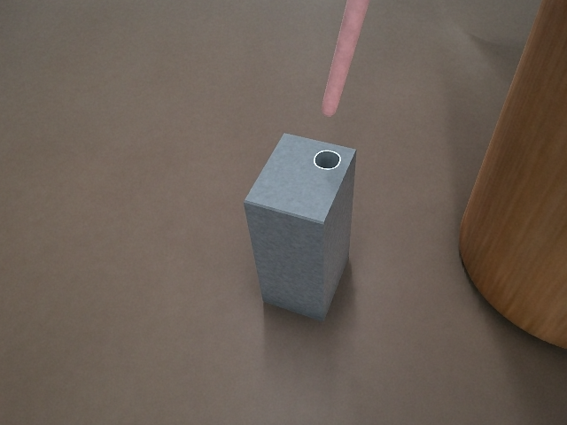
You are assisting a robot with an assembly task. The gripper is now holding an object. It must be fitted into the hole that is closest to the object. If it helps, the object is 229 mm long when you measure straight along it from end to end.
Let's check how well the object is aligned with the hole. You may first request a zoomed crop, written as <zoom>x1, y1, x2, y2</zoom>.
<zoom>200, 40, 390, 230</zoom>
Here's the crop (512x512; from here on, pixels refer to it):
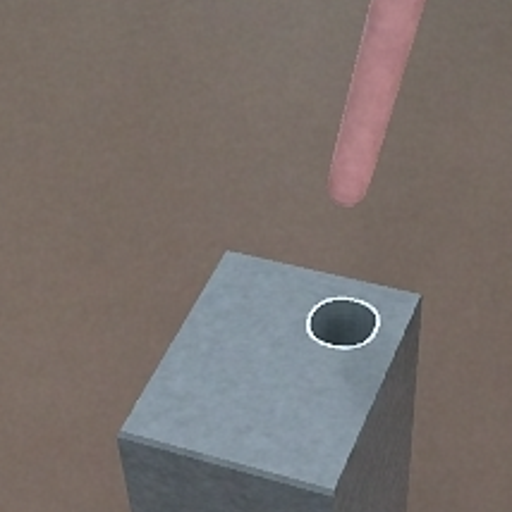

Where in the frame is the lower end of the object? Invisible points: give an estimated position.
(342, 202)

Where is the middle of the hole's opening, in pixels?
(343, 322)

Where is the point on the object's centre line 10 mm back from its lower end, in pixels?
(365, 118)

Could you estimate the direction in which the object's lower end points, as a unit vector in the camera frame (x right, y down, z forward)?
[-0.15, 0.66, 0.74]

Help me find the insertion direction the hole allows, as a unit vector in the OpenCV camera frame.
[0.06, 0.63, 0.78]

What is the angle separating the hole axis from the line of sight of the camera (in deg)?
45

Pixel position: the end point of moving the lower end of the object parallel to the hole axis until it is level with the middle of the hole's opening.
(341, 323)

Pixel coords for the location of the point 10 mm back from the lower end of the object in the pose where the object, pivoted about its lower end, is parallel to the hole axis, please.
(343, 120)

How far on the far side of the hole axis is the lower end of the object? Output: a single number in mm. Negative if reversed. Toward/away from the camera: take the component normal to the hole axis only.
0

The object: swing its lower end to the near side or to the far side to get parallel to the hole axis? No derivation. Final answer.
far side

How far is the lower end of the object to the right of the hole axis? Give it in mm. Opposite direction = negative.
0

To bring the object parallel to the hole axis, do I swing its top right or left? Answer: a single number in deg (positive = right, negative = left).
-12

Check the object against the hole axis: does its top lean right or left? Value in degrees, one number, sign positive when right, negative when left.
12

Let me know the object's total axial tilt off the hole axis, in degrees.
13
